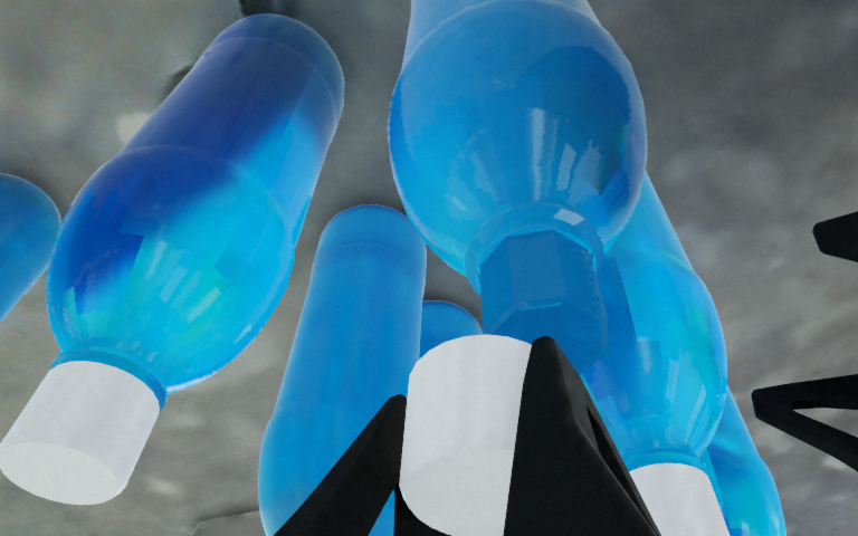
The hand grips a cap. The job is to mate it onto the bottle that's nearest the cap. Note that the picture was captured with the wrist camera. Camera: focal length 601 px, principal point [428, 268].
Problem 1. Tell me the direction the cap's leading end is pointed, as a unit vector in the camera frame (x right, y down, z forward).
[0.04, -0.62, 0.79]

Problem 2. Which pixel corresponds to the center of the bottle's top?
[546, 342]

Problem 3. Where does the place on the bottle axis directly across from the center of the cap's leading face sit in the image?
[549, 359]

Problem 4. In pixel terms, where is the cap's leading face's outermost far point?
[491, 436]

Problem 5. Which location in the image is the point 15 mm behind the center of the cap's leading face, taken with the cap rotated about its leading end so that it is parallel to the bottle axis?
[487, 454]

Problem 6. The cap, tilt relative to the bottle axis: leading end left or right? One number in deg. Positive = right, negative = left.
1

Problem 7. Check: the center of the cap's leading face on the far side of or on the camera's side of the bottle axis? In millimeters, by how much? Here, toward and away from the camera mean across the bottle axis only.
7 mm to the far side

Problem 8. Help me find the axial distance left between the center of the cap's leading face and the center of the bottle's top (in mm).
4

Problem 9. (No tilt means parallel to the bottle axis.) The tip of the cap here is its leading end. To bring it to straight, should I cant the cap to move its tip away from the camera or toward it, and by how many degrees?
Tip toward the camera, 2°

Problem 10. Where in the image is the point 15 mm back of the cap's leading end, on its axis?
[486, 453]

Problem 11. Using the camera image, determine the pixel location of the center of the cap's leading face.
[484, 389]

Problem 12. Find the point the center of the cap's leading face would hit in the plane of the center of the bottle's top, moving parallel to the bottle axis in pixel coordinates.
[483, 372]

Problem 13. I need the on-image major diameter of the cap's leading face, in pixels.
153

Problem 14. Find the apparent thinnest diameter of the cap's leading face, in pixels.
101
